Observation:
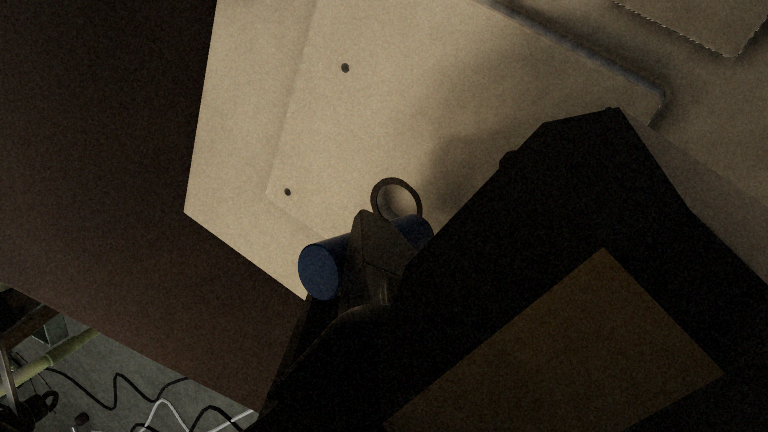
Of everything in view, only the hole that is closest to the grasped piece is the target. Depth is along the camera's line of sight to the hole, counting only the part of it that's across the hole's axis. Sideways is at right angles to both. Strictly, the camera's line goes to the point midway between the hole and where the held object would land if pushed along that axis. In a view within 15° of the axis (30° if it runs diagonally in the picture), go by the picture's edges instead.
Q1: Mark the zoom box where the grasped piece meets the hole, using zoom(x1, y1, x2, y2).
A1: zoom(250, 120, 540, 410)
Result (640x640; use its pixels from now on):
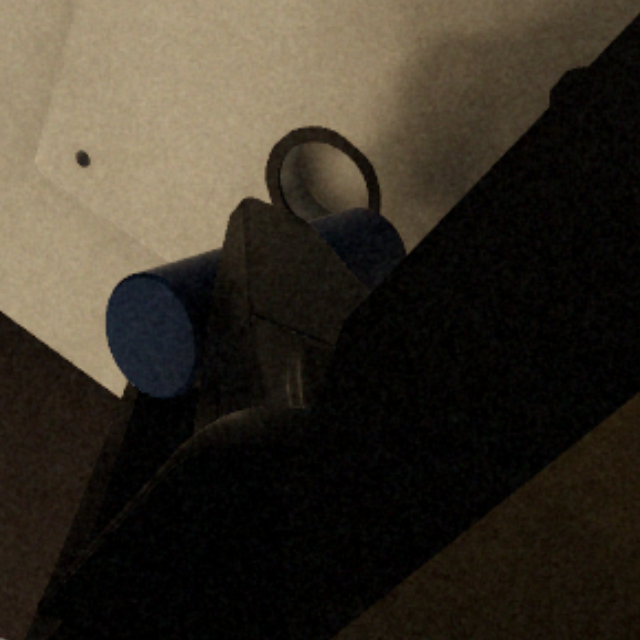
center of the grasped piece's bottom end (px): (364, 257)
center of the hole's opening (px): (322, 190)
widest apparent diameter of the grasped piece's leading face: 103 px
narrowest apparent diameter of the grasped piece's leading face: 84 px
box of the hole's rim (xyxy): [277, 142, 368, 236]
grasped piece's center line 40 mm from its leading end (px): (196, 319)
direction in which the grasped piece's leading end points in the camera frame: [0.59, -0.17, 0.79]
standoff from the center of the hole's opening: 12.7 mm
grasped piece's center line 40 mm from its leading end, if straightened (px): (230, 388)
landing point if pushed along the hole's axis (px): (398, 224)
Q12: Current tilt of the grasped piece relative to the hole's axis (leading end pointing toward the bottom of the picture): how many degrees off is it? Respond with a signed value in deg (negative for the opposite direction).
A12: 14
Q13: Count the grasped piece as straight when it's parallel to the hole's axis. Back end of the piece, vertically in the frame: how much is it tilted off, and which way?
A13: 14°, up
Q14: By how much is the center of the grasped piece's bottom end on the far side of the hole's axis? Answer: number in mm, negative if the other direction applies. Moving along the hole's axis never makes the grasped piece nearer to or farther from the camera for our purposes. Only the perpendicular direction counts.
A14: -6.9
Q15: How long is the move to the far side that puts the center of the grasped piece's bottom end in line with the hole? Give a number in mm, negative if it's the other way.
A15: 6.9
